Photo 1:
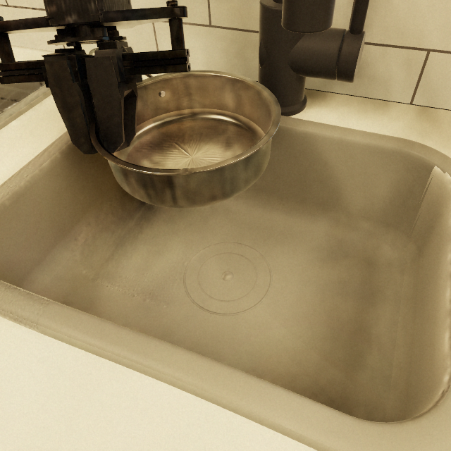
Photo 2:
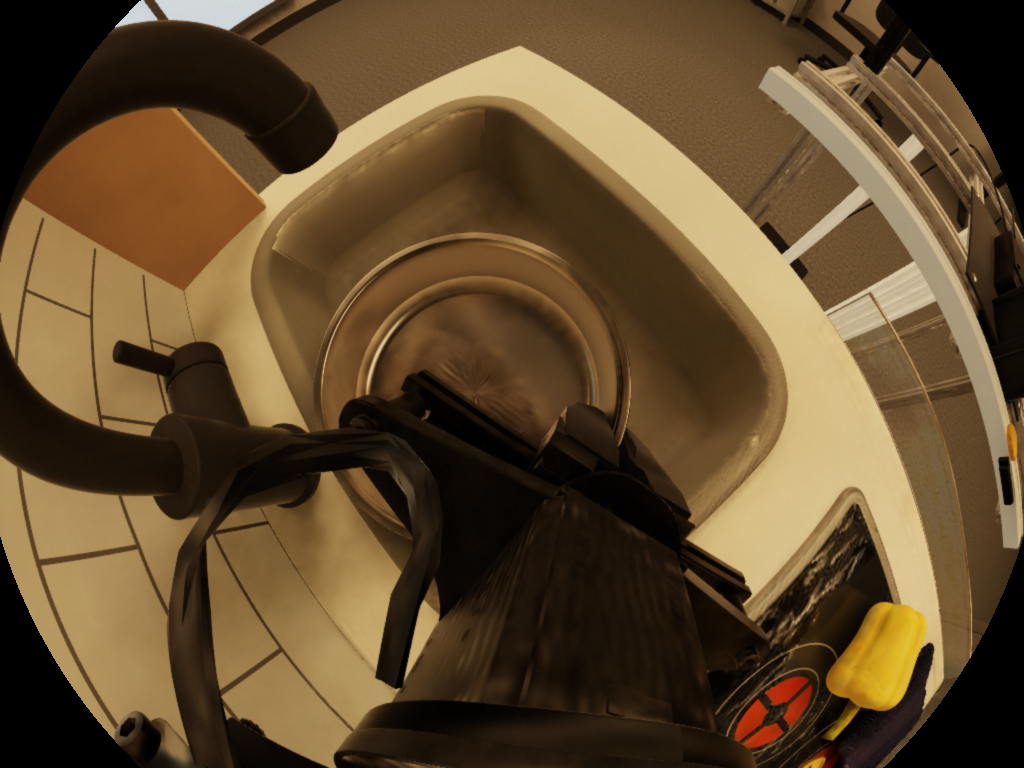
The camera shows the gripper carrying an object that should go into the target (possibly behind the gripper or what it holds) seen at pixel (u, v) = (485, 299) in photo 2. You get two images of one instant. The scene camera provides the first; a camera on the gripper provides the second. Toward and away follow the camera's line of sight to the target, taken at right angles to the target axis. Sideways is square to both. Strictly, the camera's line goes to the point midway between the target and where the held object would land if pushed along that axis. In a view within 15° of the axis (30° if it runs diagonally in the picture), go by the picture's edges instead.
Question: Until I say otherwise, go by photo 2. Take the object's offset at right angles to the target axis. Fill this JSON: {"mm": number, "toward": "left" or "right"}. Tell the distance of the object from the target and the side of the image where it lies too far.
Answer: {"mm": 18.8, "toward": "left"}
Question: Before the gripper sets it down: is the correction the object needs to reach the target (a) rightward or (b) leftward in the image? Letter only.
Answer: a
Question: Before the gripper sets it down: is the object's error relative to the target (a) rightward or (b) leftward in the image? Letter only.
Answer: b
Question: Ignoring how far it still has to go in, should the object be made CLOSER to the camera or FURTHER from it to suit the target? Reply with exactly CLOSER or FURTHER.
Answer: FURTHER
